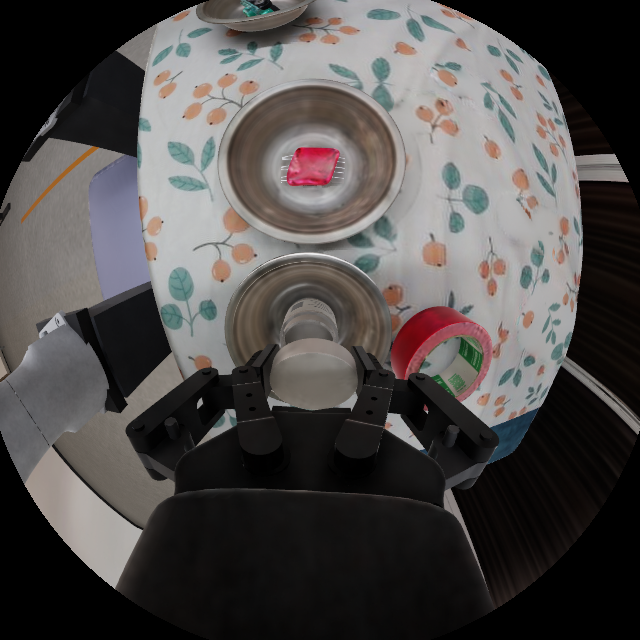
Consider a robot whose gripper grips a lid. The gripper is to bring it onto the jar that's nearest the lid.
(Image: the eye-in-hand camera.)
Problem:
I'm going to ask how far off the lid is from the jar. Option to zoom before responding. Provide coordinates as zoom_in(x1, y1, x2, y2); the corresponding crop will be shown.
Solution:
zoom_in(230, 290, 370, 430)
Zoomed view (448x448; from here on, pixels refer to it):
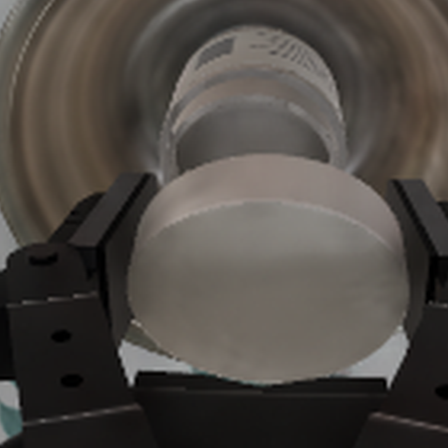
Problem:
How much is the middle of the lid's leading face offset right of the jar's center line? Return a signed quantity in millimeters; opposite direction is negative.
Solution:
4.5
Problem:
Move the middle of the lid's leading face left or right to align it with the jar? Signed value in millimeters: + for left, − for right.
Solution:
4.5
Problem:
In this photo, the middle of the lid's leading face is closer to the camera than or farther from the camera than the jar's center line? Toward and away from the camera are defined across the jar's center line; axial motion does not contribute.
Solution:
closer
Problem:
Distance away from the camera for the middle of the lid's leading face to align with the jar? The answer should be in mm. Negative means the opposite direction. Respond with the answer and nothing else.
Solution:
3.4
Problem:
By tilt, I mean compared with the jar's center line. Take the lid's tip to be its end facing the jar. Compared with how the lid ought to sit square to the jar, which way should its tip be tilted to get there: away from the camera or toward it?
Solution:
Away from the camera
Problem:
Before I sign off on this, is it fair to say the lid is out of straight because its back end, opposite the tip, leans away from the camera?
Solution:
Yes
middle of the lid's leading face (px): [269, 257]
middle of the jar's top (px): [251, 177]
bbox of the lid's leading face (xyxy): [137, 153, 402, 338]
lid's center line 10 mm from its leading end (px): [267, 297]
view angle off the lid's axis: 47 degrees
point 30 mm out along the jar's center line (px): [246, 245]
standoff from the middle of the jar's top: 39.1 mm
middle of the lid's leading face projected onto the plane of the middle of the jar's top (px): [270, 166]
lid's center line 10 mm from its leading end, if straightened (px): [268, 288]
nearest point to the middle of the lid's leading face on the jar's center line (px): [245, 271]
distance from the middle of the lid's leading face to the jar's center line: 5.7 mm
